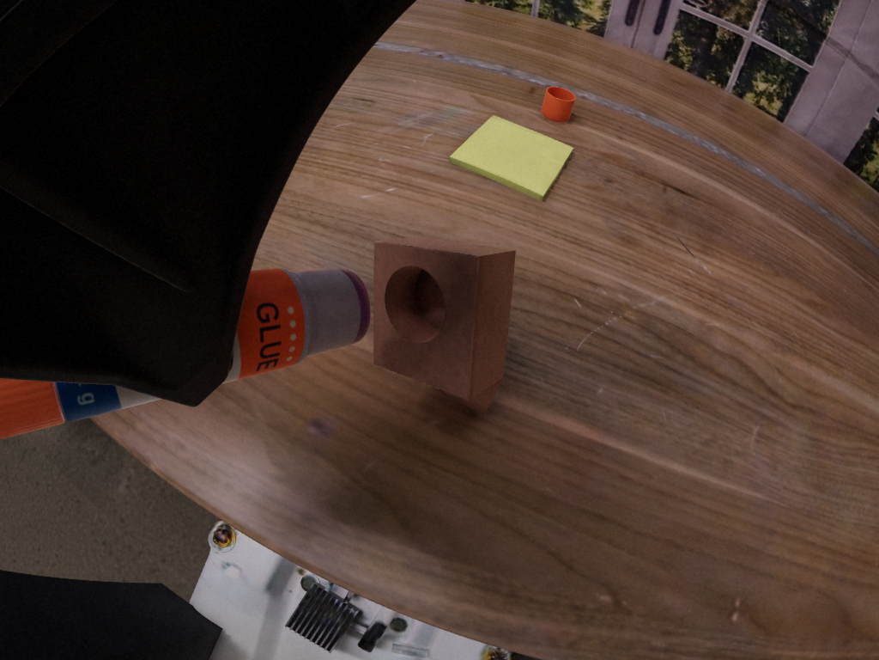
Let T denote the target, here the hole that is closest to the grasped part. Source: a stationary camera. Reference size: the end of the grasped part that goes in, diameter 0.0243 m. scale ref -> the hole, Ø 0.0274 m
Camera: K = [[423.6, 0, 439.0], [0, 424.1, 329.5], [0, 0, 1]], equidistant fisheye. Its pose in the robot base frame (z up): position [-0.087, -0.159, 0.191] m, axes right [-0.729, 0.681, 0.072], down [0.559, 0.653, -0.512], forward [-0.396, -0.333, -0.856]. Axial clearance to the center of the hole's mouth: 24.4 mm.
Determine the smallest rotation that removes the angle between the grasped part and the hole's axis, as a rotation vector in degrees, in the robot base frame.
[-2, 1, 4]
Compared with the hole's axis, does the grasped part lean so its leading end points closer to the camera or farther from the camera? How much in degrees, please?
Closer, 2 degrees
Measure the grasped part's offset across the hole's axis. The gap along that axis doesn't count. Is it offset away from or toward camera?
Away
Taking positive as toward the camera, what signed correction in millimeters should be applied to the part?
+3.7 mm
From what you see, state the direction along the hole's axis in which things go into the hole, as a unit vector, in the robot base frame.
[-0.87, 0.00, -0.50]
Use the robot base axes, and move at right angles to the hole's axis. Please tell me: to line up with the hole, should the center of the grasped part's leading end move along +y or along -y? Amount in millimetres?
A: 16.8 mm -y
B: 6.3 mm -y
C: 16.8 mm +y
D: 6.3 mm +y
D
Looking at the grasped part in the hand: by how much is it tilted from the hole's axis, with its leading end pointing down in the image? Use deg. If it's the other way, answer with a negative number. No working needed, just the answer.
4
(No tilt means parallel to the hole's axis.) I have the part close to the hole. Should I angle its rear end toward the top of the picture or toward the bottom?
Bottom
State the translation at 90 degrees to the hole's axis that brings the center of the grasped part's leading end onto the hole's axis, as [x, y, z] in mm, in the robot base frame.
[0.2, 6.3, -0.4]
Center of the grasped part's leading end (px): (350, 305)
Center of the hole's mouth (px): (413, 304)
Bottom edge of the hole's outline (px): (423, 342)
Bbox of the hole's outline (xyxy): [384, 265, 444, 342]
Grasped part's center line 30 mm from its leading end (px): (264, 319)
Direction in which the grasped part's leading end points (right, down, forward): [0.64, -0.16, 0.75]
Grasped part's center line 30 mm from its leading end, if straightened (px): (268, 327)
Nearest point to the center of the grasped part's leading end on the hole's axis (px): (362, 319)
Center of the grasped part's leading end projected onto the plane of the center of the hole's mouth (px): (401, 292)
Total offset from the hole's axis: 6.3 mm
